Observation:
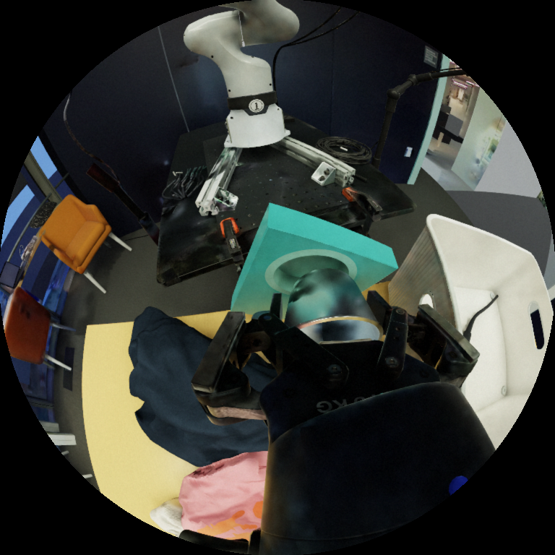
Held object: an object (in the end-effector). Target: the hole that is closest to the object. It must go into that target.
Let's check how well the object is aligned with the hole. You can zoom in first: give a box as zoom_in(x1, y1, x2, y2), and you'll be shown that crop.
zoom_in(250, 200, 430, 380)
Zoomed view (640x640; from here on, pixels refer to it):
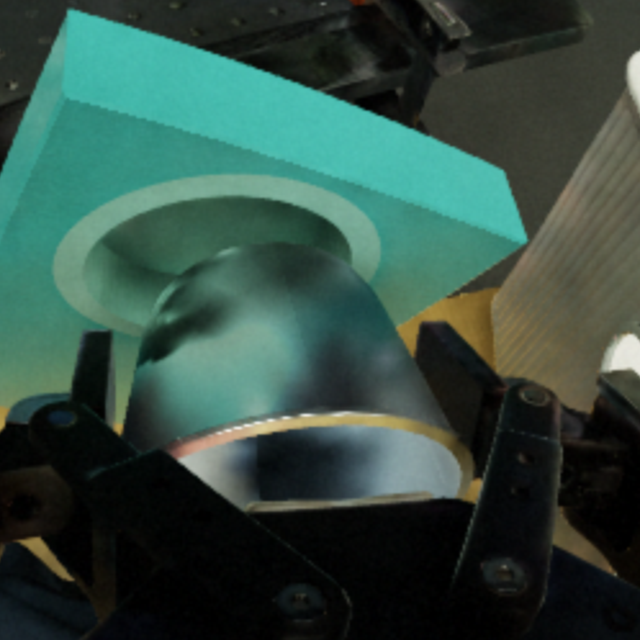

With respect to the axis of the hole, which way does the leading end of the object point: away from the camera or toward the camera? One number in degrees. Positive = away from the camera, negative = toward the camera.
15

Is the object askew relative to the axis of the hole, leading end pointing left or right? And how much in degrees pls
3 deg left

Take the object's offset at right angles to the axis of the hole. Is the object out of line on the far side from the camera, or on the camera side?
On the far side from the camera, 11.8 mm.
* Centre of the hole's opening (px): (218, 276)
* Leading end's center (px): (260, 320)
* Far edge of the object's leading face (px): (264, 384)
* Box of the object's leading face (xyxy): [150, 237, 366, 385]
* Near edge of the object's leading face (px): (253, 239)
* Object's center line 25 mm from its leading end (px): (272, 400)
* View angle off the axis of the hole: 61 deg
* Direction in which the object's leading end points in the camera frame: [0.03, -0.70, 0.71]
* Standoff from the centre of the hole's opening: 7.4 mm
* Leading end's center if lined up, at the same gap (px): (219, 302)
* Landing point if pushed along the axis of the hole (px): (257, 295)
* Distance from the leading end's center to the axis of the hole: 15.3 mm
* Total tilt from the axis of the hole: 16 deg
